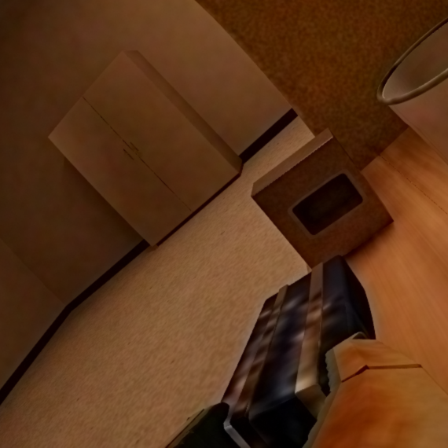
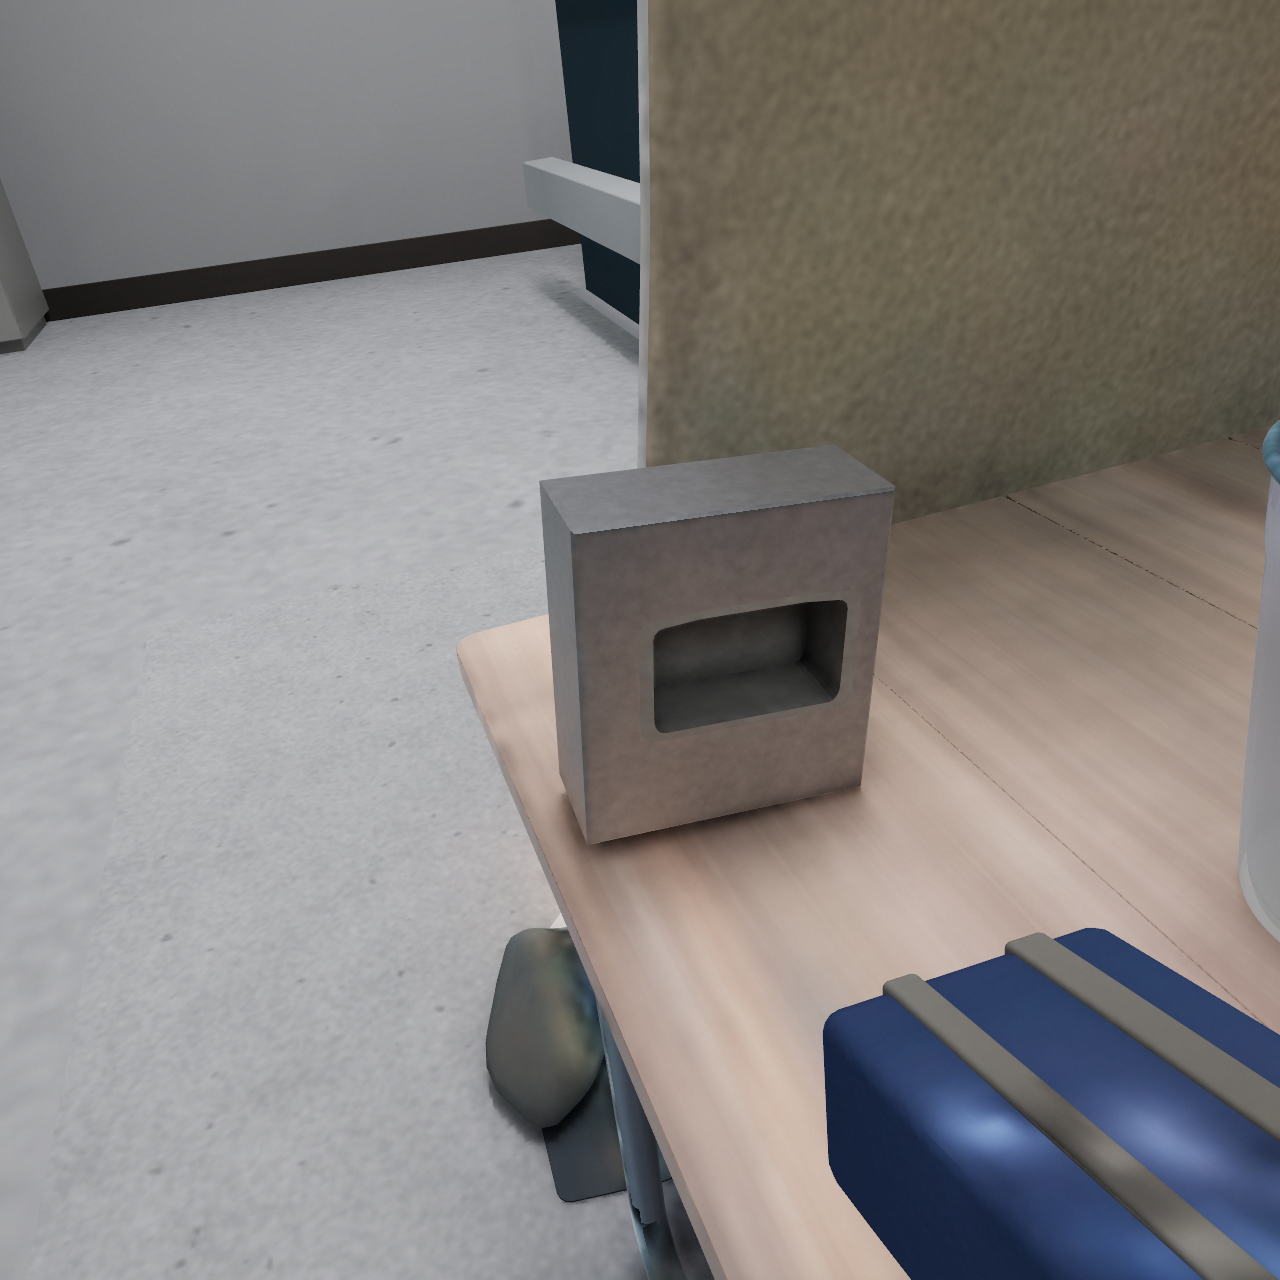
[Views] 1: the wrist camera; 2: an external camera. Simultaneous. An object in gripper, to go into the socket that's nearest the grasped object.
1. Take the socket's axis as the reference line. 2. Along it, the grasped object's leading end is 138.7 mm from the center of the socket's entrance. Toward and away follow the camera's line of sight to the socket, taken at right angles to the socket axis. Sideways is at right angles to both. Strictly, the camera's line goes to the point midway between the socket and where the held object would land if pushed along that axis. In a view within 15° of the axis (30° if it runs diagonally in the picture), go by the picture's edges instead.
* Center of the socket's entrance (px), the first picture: (327, 204)
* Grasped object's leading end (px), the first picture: (314, 295)
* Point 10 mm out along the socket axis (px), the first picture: (328, 209)
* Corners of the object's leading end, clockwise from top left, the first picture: (263, 297), (338, 250), (366, 292), (291, 337)
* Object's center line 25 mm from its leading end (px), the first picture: (313, 310)
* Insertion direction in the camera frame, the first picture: [0.16, -0.25, 0.96]
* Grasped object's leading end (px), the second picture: (963, 1039)
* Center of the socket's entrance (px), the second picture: (751, 665)
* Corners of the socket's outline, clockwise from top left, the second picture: (653, 627), (849, 595), (838, 700), (654, 735)
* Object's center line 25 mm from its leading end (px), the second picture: (1073, 1135)
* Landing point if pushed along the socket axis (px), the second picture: (689, 647)
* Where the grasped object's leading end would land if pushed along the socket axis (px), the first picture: (304, 209)

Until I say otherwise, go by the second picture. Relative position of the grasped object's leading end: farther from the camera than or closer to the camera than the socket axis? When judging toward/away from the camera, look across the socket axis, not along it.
Closer

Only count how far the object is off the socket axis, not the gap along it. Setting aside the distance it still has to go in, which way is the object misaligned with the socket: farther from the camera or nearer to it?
Nearer

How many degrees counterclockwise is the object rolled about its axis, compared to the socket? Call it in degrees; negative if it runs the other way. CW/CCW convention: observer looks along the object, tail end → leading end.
-1.2

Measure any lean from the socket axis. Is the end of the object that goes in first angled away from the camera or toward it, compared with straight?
away

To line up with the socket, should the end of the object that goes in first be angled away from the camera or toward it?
toward

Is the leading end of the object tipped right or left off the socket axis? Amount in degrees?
12.2° left

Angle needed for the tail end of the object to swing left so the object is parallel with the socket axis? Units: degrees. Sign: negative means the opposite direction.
12.2
